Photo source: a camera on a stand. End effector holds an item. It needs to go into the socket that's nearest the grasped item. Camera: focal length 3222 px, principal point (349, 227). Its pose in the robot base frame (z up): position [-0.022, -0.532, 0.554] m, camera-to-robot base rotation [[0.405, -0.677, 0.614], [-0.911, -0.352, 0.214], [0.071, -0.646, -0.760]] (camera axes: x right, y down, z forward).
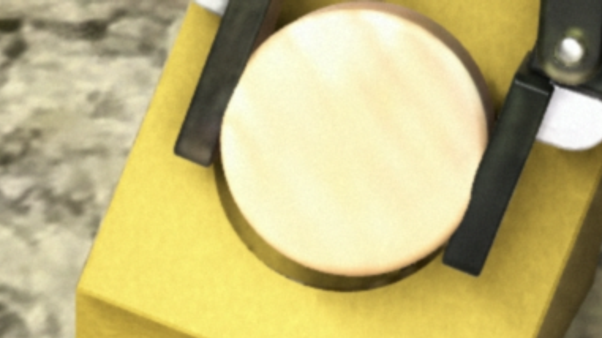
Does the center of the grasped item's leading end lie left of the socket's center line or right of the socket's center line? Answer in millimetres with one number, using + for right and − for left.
2.8
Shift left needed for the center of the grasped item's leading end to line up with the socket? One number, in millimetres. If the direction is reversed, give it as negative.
2.8
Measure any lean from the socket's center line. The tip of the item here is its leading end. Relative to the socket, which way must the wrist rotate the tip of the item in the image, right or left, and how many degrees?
Left, 11 degrees
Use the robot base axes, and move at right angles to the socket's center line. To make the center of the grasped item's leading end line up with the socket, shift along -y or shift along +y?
+y
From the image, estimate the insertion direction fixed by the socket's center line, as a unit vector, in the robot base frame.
[0.61, 0.31, -0.73]
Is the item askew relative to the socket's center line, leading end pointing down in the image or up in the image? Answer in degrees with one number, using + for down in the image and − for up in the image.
-5
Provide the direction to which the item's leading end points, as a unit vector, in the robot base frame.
[0.73, 0.16, -0.66]
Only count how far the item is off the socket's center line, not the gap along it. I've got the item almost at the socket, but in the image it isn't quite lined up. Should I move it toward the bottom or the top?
bottom
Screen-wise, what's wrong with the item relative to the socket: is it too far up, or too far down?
It's too far up on the screen.
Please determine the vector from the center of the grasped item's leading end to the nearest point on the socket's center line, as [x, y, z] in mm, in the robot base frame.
[-4.7, 0.7, -3.6]
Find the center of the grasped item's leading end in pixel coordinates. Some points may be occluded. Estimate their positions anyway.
(366, 130)
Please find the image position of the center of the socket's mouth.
(347, 158)
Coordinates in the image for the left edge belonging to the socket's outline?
(213, 158)
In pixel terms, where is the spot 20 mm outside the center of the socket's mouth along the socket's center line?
(357, 161)
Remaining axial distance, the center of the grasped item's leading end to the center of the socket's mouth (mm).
Hard to tell from nearly end-on: about 0 to 40 mm. A side view would help.
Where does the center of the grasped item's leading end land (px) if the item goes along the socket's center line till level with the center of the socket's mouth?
(362, 129)
